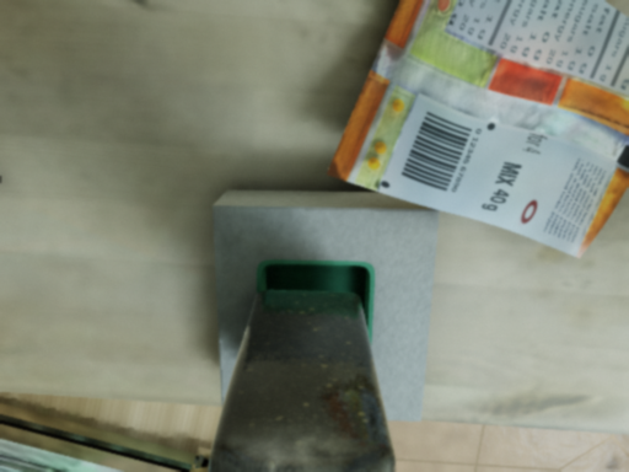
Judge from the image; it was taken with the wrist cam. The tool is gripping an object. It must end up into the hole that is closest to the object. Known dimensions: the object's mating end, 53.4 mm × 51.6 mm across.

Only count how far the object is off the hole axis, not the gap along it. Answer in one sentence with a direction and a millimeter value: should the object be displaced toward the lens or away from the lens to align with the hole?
It should be displaced 12.2 mm toward the lens.
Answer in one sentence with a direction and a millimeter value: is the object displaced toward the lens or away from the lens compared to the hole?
It is displaced 12.2 mm away from the lens.
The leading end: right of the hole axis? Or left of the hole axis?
left
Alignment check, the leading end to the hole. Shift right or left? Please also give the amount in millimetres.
3.4 mm right
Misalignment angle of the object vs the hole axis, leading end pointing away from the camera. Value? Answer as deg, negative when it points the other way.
0
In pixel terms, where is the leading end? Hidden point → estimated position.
[307, 335]
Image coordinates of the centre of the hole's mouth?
[315, 313]
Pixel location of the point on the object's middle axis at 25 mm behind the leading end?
[306, 361]
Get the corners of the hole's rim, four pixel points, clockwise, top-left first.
[260, 263], [370, 265], [366, 360], [262, 358]
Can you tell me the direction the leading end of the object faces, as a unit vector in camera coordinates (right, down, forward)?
[0.00, -0.28, 0.96]
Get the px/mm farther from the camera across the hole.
1.8
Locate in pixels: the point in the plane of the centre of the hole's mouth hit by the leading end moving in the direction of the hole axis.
[307, 334]
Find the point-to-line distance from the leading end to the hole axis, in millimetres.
12.6
